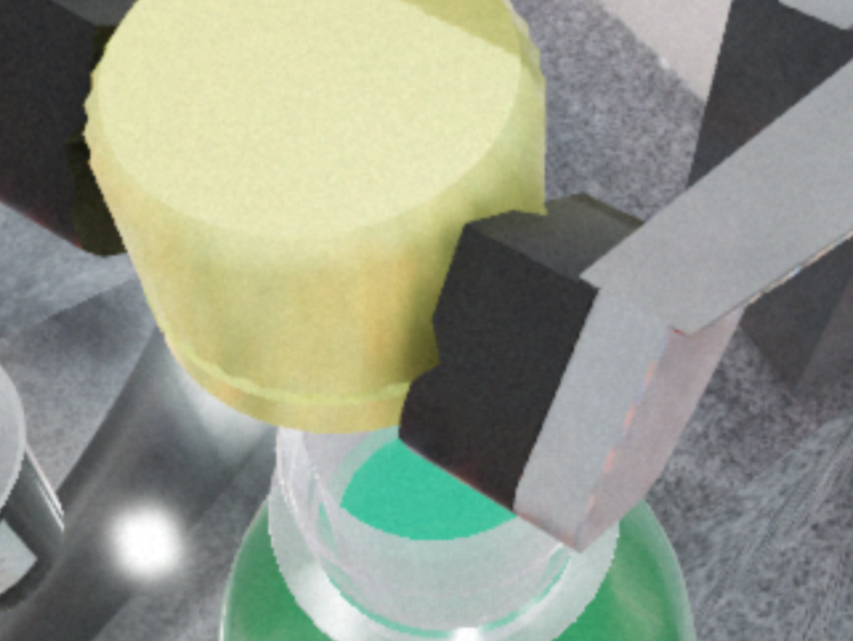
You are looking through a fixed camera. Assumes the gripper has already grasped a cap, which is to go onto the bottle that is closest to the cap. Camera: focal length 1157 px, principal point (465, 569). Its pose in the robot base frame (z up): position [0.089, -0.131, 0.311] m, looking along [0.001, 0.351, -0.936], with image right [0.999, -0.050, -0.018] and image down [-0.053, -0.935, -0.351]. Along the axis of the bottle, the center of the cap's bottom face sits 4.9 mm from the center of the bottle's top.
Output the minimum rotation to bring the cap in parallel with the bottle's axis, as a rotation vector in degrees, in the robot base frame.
[4, 1, 0]
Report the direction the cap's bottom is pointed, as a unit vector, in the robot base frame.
[0.02, -0.06, -1.00]
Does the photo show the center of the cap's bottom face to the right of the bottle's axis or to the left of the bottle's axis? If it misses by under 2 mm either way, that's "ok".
Left
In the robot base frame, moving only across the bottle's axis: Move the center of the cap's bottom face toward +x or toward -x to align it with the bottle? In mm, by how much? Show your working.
Move to the right ≈ 5.3 mm, along [1.00, 0.09, 0.00]
Move further from the camera ≈ -11.8 mm, along [-0.09, 1.00, 0.00]
x: 5.3 × 1.0 + -11.8 × -0.09 = 6.4 mm
So: 6.4 mm +x
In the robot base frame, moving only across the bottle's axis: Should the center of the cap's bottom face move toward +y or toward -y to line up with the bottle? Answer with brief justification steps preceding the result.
Move to the right ≈ 5.3 mm, along [1.00, 0.09, 0.00]
Move further from the camera ≈ -11.8 mm, along [-0.09, 1.00, 0.00]
y: 5.3 × 0.09 + -11.8 × 1.0 = -11.3 mm
So: -y
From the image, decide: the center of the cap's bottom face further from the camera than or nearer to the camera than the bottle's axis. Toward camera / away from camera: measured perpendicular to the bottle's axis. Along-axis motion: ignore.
Further
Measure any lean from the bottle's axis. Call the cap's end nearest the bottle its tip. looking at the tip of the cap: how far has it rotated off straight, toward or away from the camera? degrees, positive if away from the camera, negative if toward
-4°
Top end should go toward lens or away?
toward
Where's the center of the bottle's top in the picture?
(436, 414)
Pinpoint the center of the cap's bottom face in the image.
(348, 263)
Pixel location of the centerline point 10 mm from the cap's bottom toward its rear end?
(330, 172)
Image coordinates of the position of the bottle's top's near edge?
(459, 564)
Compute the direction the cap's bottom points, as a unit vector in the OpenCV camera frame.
[0.04, 0.41, 0.91]
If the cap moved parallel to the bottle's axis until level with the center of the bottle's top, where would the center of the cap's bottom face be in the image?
(355, 298)
